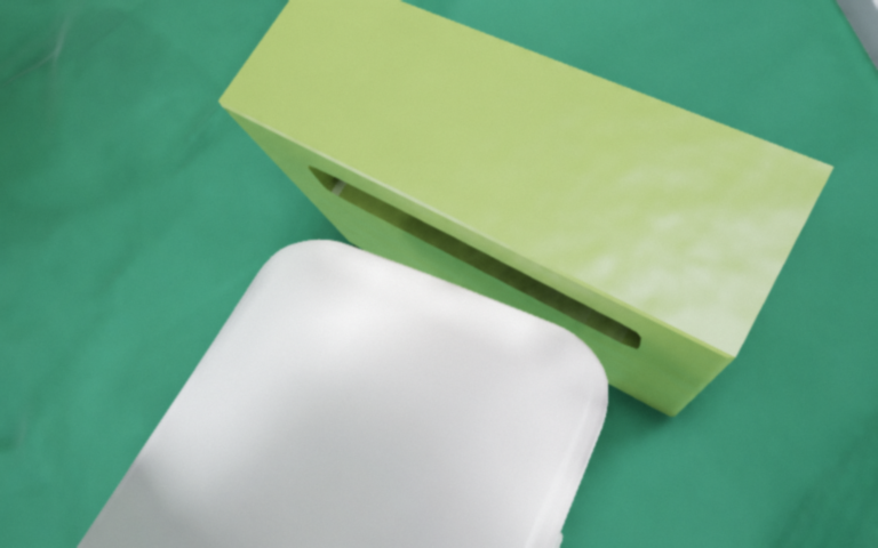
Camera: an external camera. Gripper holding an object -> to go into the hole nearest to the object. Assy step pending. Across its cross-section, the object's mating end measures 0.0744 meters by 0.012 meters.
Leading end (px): [446, 288]
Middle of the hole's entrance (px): [462, 251]
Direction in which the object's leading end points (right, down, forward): [0.44, -0.82, 0.37]
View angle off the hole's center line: 78°
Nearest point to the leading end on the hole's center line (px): [440, 287]
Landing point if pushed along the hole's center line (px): [469, 251]
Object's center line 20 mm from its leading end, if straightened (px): [393, 375]
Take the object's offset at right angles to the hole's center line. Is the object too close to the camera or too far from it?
Too close
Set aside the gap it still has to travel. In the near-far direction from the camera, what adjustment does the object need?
Move it farther from the camera.
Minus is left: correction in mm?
-1.2 mm
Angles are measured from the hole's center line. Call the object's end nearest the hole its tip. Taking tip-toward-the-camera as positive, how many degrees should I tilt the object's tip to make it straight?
12 degrees
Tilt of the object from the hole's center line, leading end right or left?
Left
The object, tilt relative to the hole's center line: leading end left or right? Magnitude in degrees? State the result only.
3° left
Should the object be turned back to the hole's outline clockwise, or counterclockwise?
clockwise
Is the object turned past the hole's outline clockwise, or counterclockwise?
counterclockwise
